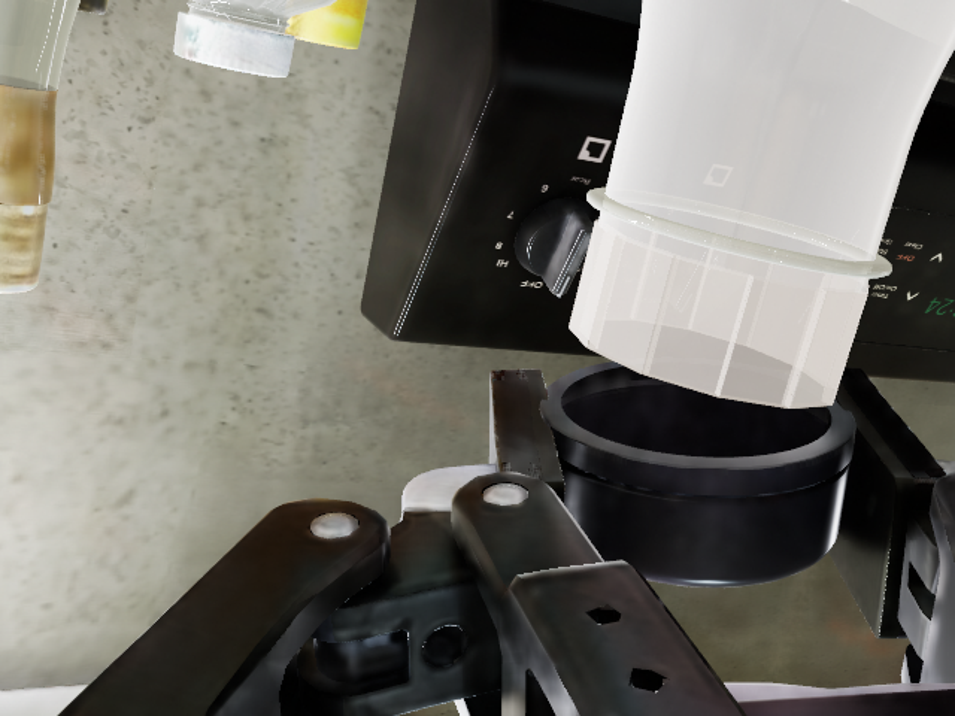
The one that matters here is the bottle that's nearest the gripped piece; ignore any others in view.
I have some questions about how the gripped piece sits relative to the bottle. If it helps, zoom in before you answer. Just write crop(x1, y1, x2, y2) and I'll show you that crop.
crop(395, 110, 955, 670)
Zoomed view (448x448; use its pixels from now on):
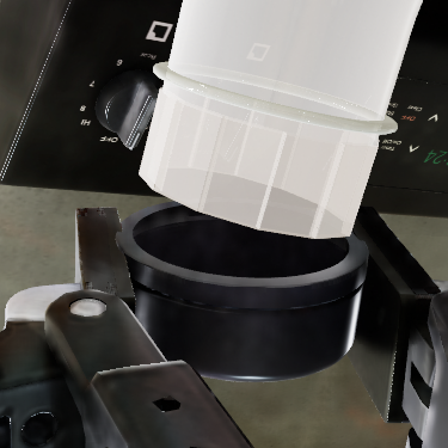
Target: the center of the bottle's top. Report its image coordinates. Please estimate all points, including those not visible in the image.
[245, 198]
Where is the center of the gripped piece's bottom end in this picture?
[239, 235]
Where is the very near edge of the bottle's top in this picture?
[237, 224]
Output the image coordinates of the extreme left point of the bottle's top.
[140, 170]
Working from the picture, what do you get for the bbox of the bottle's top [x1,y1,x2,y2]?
[140, 165, 352, 238]
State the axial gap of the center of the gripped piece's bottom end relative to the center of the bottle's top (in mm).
6 mm
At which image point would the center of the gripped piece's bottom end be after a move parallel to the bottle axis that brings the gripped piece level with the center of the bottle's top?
[249, 199]
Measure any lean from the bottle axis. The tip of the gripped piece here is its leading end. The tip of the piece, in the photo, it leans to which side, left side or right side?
left
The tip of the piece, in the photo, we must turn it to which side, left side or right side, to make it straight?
right
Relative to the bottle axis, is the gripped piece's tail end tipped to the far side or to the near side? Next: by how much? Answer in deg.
Far side, 6 degrees
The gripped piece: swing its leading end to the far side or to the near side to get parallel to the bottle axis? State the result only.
Far side
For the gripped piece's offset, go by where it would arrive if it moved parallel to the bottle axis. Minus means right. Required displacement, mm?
1 mm
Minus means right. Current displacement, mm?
-1 mm
